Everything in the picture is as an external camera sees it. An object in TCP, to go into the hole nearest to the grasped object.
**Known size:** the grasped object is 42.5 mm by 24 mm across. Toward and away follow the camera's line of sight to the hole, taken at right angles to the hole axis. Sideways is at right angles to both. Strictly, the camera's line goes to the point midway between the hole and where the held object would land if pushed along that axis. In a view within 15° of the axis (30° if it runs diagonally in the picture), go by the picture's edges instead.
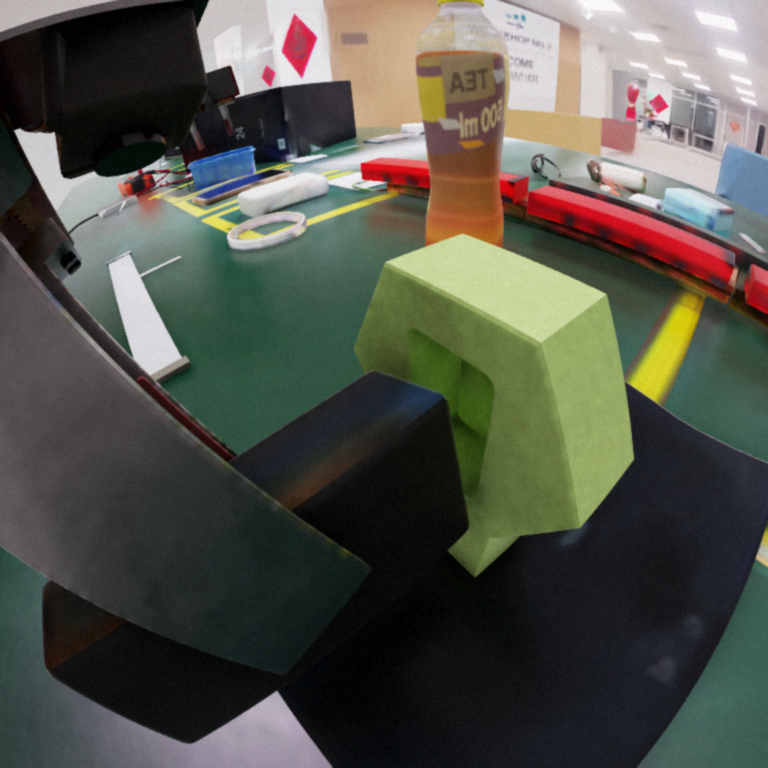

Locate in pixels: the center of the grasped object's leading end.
[427, 451]
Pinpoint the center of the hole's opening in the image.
[445, 422]
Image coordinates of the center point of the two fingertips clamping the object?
[278, 568]
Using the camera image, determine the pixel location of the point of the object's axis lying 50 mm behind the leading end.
[251, 586]
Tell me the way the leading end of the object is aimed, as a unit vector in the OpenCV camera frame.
[0.74, -0.49, 0.47]
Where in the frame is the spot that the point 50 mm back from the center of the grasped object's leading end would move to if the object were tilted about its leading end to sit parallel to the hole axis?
[243, 572]
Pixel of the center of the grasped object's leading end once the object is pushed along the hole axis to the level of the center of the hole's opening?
[449, 436]
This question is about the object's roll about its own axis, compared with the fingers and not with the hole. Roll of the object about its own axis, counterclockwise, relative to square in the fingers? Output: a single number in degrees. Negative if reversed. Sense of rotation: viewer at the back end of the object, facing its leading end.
-7.9
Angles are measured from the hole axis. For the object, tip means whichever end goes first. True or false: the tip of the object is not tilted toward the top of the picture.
False
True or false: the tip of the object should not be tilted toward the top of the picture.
True
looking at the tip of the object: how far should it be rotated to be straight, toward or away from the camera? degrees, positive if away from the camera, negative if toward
-3.5°
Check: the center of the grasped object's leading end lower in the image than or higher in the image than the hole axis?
lower
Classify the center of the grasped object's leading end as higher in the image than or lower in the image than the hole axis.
lower
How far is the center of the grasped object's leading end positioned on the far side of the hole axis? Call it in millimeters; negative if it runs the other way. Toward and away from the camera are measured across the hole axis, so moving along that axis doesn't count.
2.5
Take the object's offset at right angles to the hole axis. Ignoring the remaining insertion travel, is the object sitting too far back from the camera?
Yes.
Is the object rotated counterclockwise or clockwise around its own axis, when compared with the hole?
counterclockwise
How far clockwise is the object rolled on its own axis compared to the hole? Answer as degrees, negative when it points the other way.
-15.2
